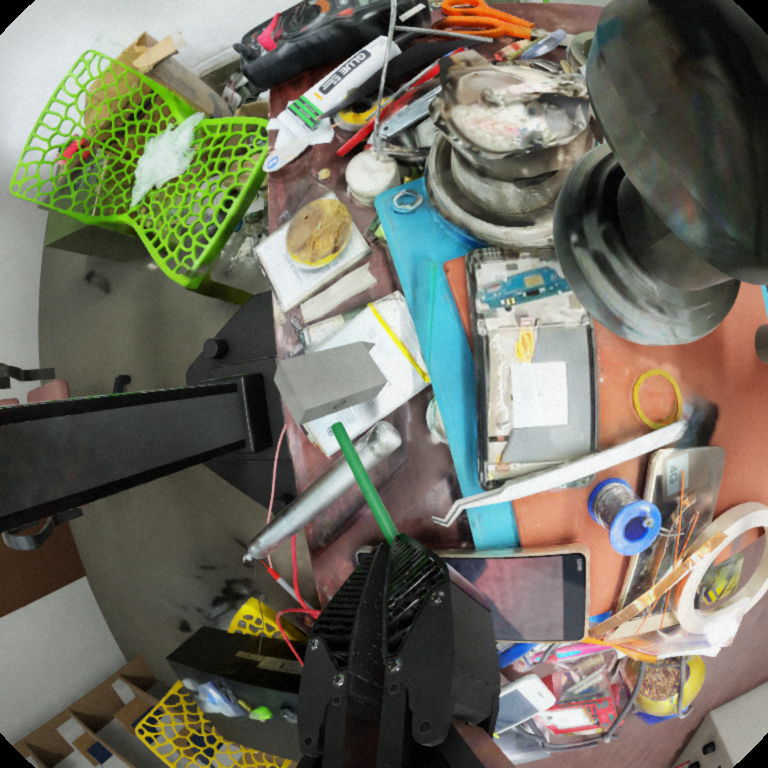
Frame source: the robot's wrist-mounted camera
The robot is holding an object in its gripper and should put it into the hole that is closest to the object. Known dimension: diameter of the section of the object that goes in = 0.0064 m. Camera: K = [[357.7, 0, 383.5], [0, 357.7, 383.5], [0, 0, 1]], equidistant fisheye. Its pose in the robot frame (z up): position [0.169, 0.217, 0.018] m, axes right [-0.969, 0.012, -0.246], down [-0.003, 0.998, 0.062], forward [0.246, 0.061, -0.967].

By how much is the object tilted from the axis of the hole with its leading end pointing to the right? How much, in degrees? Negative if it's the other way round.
+4
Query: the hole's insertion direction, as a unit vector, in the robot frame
[0.58, -0.78, -0.22]
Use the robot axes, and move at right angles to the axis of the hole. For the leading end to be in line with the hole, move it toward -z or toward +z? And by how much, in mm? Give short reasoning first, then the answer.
Move to the right ≈ 6.9 mm, along [-0.79, -0.47, -0.39]
Move away from the viewer ≈ -1.9 mm, along [0.20, 0.40, -0.89]
z: 6.9 × -0.39 + -1.9 × -0.89 = -1.0 mm
Answer: -z, 1.0 mm
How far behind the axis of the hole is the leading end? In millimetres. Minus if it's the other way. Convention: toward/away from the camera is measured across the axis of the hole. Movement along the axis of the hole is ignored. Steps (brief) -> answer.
Leading end at (336,424), hole at (339,404)
Gap along the axis ≈ 7.9 mm
Pushed straight in, it lands at (329,412)
Its miss has a component of 1.1 px away from the viewer
Scale that way ≈ 0.61 px/mm
Offset = 1.1 / 0.61 = 1.8 mm
Answer: +1.8
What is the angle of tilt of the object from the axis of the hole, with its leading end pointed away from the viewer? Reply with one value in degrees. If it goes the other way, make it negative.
+10
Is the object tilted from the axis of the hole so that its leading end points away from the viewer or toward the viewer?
away
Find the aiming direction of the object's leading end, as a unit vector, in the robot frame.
[0.55, -0.73, -0.40]
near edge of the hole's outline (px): (338,402)
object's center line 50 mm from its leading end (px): (379,510)
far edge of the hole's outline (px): (341,406)
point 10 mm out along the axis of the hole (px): (349,420)
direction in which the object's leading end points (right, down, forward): [-0.45, -0.76, 0.47]
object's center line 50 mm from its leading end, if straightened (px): (386,508)
